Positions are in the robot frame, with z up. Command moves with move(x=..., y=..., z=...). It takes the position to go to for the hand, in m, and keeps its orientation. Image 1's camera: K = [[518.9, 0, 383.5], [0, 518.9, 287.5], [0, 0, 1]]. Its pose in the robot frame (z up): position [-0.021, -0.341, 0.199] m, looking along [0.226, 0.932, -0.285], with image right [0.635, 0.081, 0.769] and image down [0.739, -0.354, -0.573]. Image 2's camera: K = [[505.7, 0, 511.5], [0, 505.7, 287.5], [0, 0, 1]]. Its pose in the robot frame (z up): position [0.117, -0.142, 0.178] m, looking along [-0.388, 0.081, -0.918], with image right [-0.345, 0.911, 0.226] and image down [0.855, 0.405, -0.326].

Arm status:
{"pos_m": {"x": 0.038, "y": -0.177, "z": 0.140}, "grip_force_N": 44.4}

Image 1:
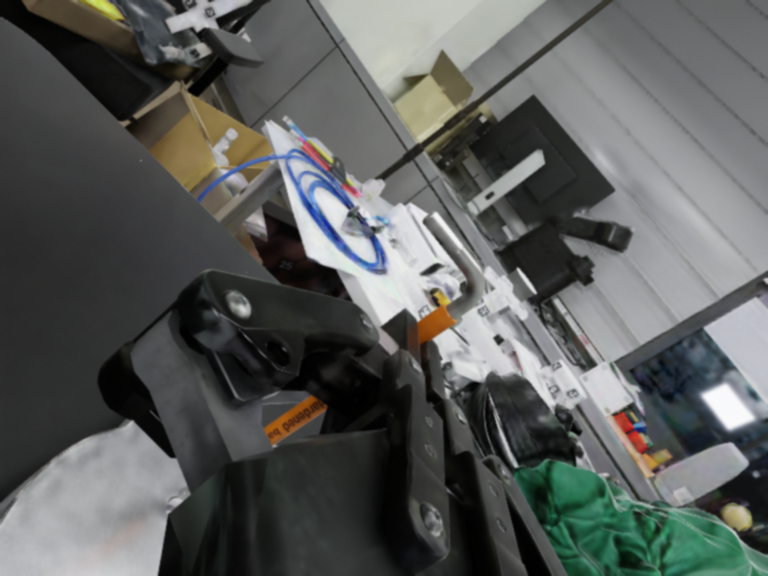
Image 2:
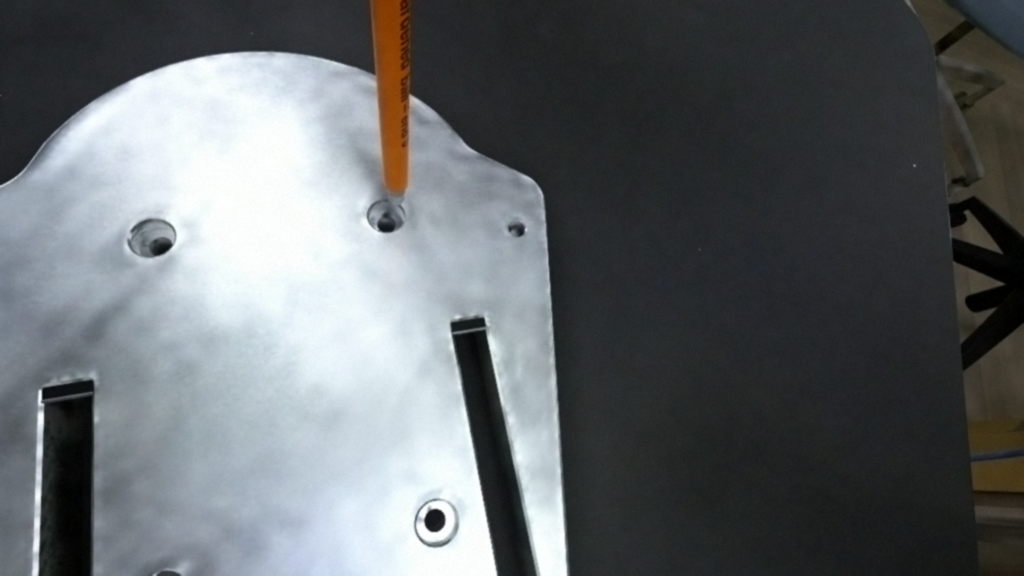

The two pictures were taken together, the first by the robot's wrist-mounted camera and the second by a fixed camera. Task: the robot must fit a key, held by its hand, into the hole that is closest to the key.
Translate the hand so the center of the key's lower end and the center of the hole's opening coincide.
move(x=0.042, y=-0.179, z=0.135)
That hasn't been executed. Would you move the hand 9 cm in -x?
move(x=-0.052, y=-0.177, z=0.140)
